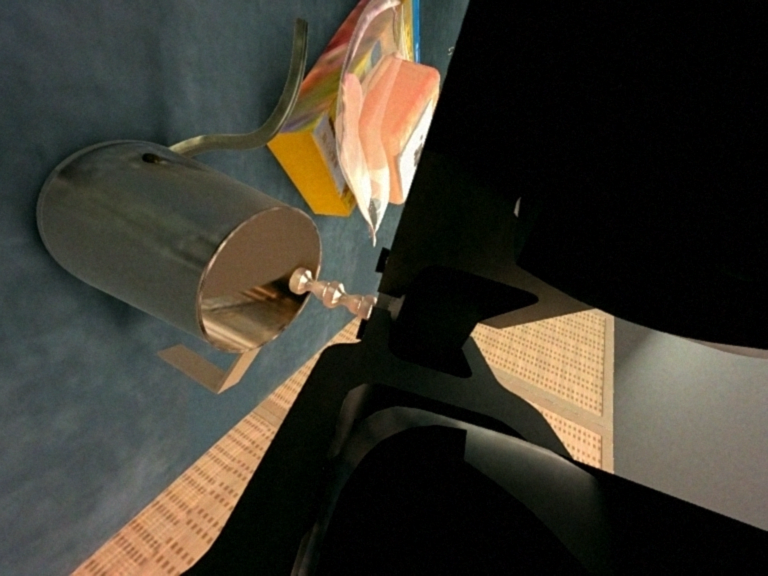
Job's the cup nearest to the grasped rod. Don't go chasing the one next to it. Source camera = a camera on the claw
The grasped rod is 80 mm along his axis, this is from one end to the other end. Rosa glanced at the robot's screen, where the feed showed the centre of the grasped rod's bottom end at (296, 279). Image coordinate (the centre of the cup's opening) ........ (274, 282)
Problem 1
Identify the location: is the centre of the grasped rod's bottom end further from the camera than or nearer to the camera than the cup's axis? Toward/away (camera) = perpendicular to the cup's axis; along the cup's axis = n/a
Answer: Further
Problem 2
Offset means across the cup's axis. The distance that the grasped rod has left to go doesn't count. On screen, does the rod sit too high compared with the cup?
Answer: Yes
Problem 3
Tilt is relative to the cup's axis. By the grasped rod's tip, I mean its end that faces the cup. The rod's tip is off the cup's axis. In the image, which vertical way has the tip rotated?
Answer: Down
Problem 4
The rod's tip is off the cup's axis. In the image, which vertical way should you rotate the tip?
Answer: Up
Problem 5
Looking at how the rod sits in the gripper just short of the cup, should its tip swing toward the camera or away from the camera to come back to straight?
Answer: Its tip should swing 6° away from the camera.
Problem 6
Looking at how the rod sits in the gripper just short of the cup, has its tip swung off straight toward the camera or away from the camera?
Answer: Its tip has swung 6° toward the camera.
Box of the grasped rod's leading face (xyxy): [288, 266, 303, 291]
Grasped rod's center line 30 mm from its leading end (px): (358, 304)
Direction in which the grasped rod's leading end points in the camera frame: [-0.92, -0.36, 0.15]
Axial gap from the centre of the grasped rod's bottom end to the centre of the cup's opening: 0.006 m
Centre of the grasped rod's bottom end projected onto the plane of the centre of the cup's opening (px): (286, 274)
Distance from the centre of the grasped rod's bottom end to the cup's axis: 0.007 m
